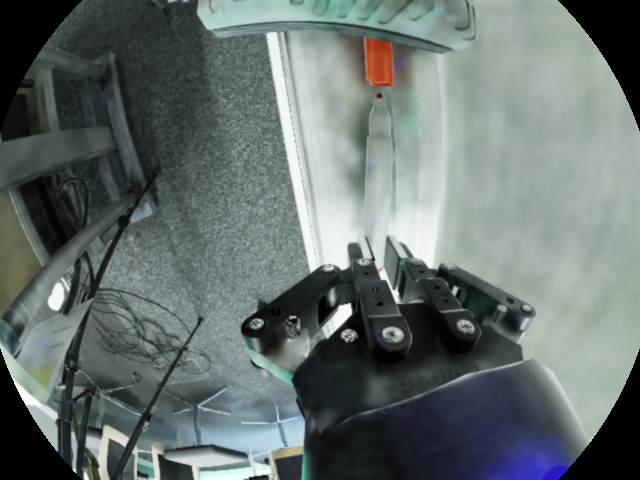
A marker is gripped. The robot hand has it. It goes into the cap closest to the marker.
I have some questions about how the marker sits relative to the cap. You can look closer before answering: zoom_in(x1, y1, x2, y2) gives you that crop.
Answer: zoom_in(340, 50, 440, 150)
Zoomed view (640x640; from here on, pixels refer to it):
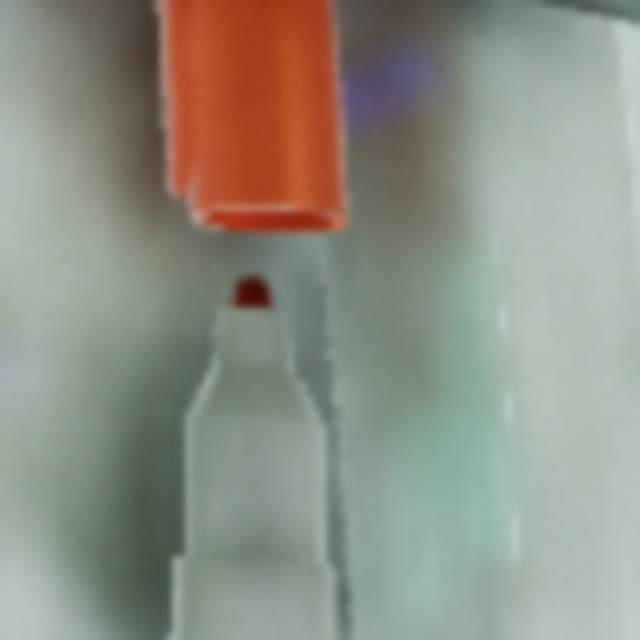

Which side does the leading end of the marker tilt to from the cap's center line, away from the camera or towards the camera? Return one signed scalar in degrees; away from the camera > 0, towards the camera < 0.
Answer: 8

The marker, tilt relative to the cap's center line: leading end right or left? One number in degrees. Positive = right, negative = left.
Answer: 0

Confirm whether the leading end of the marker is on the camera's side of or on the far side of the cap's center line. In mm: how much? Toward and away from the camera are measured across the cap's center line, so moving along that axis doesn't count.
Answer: Hard to tell from this view: probably between 14 mm to the camera's side and 3 mm to the far side. A closer look or another angle would help.
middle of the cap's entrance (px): [269, 220]
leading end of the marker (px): [252, 278]
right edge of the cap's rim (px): [338, 222]
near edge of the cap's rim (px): [269, 208]
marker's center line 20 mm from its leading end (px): [254, 465]
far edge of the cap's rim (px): [269, 231]
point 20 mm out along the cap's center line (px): [273, 405]
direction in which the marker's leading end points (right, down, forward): [-0.01, -0.94, -0.35]
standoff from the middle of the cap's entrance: 7 mm
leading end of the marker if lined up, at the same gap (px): [271, 282]
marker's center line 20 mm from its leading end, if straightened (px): [255, 467]
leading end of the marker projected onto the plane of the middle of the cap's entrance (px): [249, 214]
